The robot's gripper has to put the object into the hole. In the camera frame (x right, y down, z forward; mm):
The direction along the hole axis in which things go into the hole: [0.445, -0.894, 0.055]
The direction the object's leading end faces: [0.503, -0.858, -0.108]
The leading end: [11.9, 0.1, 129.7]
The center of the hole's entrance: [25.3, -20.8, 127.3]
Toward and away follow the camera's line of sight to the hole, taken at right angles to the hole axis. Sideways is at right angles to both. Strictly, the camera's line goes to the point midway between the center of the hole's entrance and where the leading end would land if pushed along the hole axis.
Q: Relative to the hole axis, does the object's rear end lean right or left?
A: Left
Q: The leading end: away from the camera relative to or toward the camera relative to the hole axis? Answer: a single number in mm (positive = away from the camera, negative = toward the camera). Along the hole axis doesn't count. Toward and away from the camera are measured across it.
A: +3.5
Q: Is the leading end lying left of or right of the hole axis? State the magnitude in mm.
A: 3.0 mm left
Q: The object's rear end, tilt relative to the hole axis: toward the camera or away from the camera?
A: Away
